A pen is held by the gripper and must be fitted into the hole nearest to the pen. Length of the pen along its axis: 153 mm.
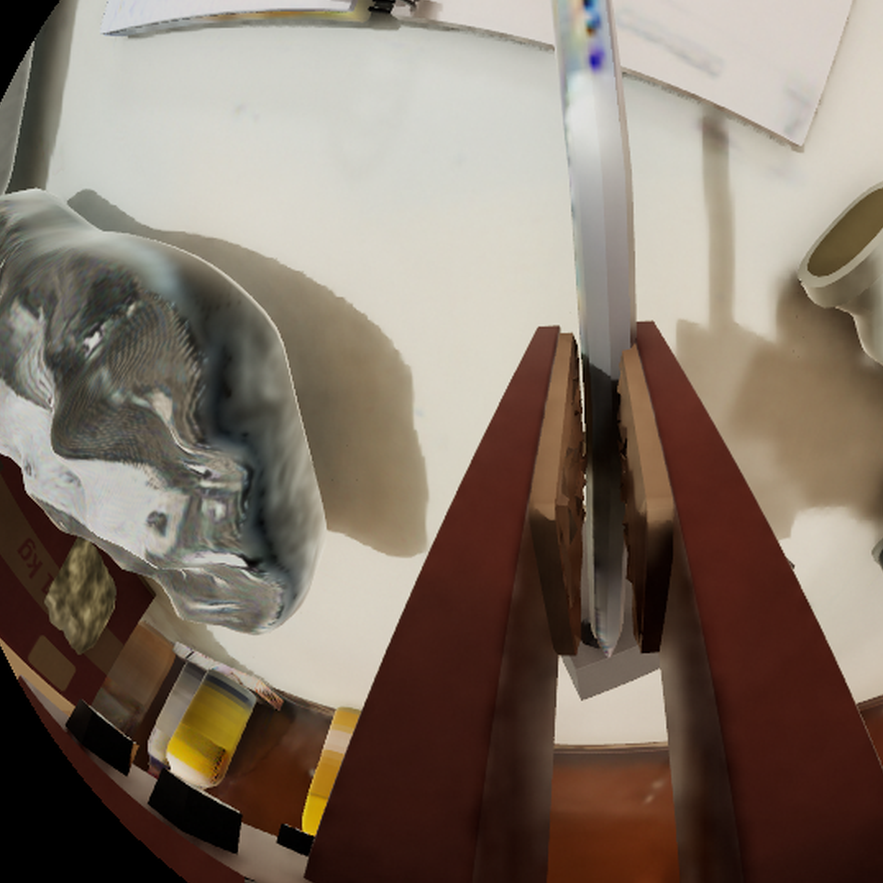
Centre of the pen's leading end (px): [608, 655]
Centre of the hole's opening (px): [598, 630]
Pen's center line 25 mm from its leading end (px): [606, 605]
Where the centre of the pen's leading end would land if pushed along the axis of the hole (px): [608, 656]
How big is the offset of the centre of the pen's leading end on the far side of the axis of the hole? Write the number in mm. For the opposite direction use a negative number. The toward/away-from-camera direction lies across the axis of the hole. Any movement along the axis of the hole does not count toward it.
-9
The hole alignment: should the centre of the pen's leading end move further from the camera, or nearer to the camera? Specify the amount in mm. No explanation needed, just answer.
Further, 9 mm
